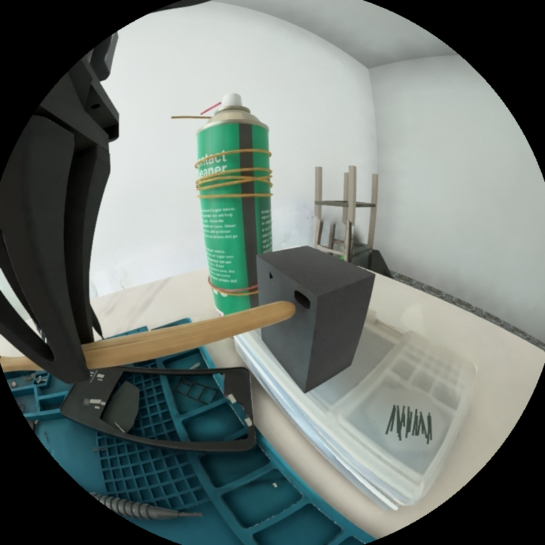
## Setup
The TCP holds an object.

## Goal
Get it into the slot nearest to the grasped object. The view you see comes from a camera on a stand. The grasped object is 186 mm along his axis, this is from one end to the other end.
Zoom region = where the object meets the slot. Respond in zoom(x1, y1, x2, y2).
zoom(190, 260, 340, 410)
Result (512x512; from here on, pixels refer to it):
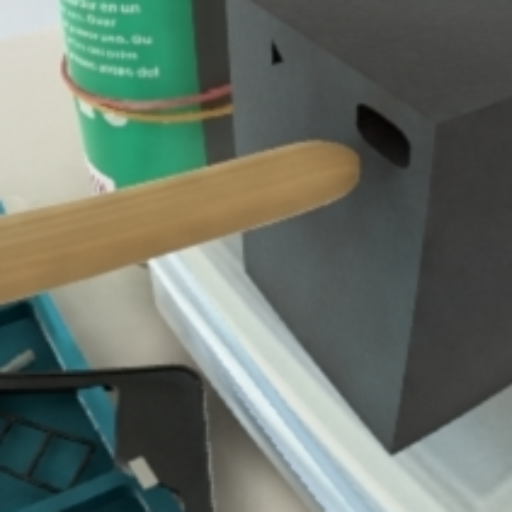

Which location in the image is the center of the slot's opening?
(381, 135)

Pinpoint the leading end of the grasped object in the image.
(353, 159)

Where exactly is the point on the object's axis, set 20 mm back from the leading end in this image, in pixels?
(200, 204)

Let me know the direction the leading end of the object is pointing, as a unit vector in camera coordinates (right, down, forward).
[0.89, -0.19, 0.41]

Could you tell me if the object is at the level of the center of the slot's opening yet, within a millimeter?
No

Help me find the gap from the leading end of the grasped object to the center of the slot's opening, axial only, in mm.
3.1 mm

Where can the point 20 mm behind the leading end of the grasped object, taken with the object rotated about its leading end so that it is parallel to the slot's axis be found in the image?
(202, 208)

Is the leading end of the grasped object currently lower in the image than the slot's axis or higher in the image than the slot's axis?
Lower

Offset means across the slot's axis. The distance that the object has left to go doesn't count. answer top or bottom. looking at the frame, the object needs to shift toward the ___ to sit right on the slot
top

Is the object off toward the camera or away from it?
away
